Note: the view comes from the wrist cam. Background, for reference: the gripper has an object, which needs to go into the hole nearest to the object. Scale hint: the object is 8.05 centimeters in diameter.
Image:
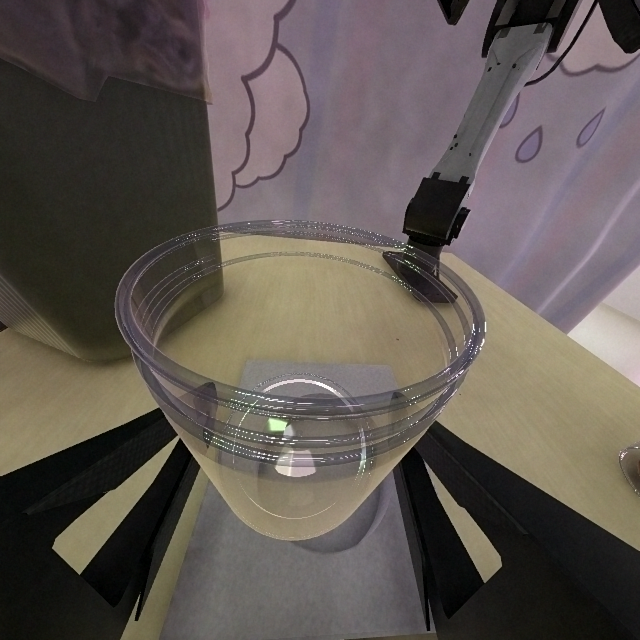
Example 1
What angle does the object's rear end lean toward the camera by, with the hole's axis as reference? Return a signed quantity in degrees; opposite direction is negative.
1
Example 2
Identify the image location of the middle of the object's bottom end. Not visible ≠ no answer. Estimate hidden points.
(299, 436)
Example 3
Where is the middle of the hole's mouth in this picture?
(324, 453)
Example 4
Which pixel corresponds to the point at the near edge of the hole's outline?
(310, 550)
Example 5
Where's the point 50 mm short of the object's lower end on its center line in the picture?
(303, 381)
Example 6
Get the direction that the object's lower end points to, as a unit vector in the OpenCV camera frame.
[-0.10, 0.78, 0.62]
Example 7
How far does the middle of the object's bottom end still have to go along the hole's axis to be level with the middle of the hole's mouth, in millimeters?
21 mm
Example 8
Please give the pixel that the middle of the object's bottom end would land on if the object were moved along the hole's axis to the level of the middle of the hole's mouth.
(297, 451)
